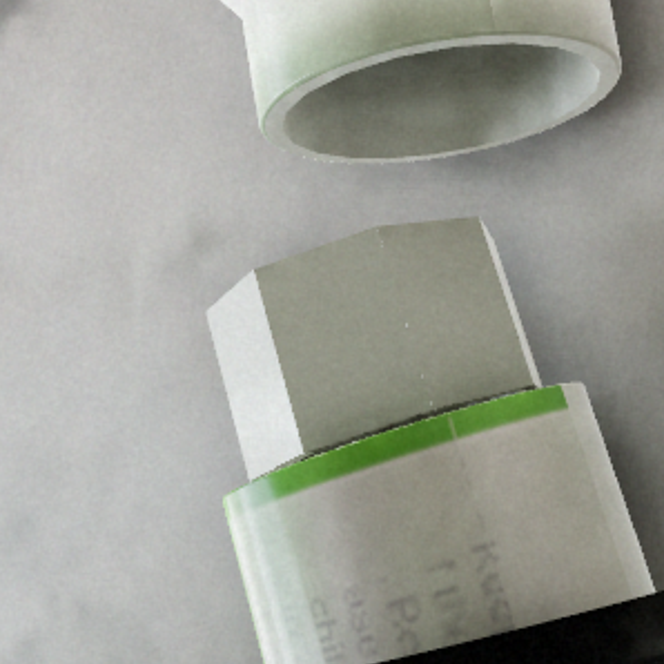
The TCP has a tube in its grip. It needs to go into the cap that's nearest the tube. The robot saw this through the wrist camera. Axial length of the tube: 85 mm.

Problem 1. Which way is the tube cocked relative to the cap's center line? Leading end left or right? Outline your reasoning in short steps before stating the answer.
Leading end at (356, 274)
20 mm back along its center line: (429, 518)
If it were straight, that would be at (394, 526)
The difference has a component of 36.8 px right
At about 13.12 px/mm, that's 36.8 / 13.12 = 2.8 mm
Its back end leans asin(2.8 / 20) = 8° that way, so its leading end points left
=> Left

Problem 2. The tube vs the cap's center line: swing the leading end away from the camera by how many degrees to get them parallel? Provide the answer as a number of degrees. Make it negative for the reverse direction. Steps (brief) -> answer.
If it were straight, the tube would be seen about 80° from end-on
It's seen about 76° from end-on
Its back end leans 80 - 76 = 4° toward the camera, so its leading end points away from the camera
=> -4

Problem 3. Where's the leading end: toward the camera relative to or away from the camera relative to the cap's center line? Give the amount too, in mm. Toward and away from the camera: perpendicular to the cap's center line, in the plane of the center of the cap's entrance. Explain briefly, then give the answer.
Leading end at (356, 274), cap at (442, 108)
Gap along the axis ≈ 11.6 mm
Pushed straight in, it lands at (335, 136)
Its miss has a component of 11.6 px away from the camera
Scale that way ≈ 3.83 px/mm
Offset = 11.6 / 3.83 = 3.0 mm
=> Away, 3.0 mm

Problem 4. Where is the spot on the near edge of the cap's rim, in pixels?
(443, 47)

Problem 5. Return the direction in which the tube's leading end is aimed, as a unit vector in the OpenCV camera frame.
[-0.30, -0.93, 0.22]

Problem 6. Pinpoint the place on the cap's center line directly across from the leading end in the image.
(466, 249)
